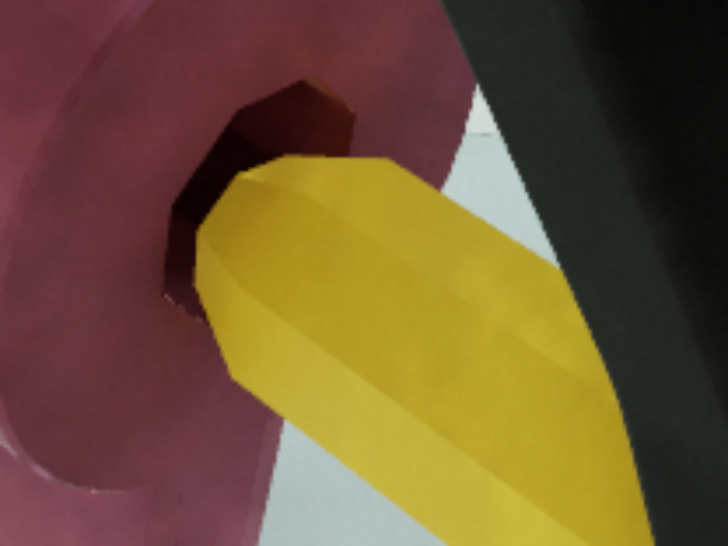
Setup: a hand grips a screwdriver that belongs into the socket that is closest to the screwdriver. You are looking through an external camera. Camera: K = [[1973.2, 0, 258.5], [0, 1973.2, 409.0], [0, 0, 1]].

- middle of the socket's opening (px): (260, 202)
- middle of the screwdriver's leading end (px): (255, 231)
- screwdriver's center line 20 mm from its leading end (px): (453, 371)
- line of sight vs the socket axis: 59°
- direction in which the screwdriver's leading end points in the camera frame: [-0.65, -0.51, 0.56]
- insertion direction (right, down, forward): [-0.71, -0.53, 0.46]
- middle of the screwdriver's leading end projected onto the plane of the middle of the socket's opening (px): (245, 224)
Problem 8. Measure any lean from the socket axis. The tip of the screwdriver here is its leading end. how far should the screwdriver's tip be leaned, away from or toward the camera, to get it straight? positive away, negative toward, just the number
-7°
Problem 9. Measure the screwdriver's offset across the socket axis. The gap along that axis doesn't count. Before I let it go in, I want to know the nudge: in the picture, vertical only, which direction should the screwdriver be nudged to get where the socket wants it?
Up
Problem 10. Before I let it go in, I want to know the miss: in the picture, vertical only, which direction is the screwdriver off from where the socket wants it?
Down
